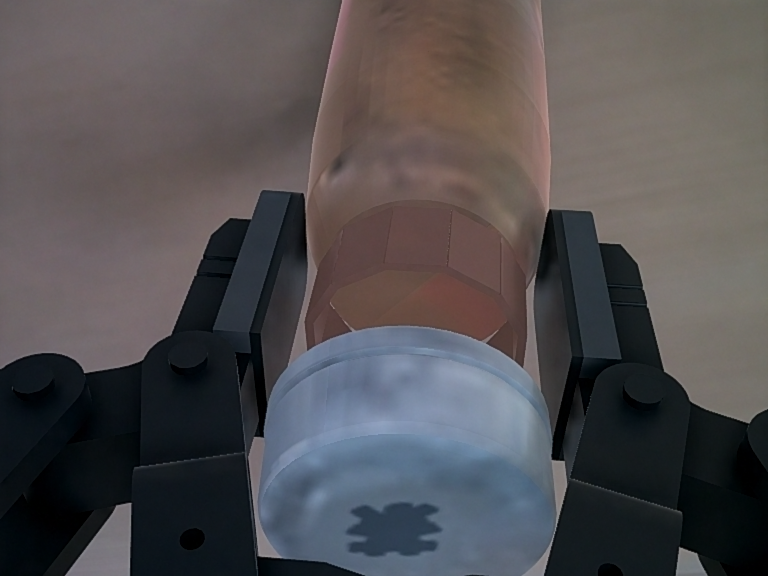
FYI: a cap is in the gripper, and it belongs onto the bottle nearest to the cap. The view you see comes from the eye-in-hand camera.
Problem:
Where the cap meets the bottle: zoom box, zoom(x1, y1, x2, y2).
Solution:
zoom(110, 110, 560, 560)
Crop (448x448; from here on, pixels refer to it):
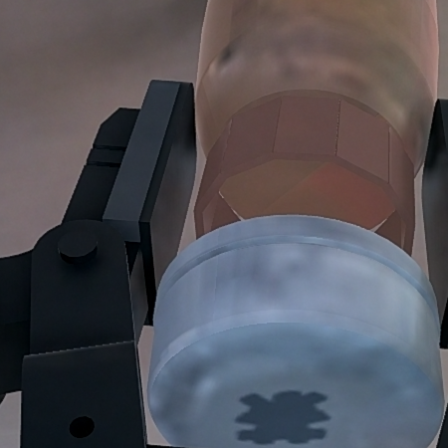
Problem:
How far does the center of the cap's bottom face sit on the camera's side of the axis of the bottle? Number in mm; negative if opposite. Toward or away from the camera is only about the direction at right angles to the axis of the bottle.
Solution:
-2
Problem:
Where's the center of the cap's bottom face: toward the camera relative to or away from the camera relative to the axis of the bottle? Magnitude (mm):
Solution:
2 mm away
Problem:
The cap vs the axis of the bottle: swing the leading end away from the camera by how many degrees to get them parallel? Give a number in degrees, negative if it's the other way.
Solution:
0
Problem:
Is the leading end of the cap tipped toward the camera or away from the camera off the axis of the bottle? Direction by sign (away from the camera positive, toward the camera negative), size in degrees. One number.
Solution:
0
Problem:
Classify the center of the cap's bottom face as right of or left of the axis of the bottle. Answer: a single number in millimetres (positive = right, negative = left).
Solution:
0
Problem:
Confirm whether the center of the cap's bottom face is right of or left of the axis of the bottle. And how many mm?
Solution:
0 mm
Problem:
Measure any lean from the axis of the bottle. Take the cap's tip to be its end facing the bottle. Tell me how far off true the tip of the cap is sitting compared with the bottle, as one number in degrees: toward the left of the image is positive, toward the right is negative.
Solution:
3°
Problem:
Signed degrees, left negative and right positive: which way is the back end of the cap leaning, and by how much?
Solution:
+3°
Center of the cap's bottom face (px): (296, 315)
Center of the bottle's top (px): (302, 238)
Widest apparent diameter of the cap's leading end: 280 px
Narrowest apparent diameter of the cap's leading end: 184 px
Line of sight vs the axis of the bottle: 45 degrees
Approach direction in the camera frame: [0.12, -0.64, 0.76]
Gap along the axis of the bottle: 14 mm
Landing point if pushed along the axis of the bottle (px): (304, 249)
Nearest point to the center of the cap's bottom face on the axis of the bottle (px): (294, 304)
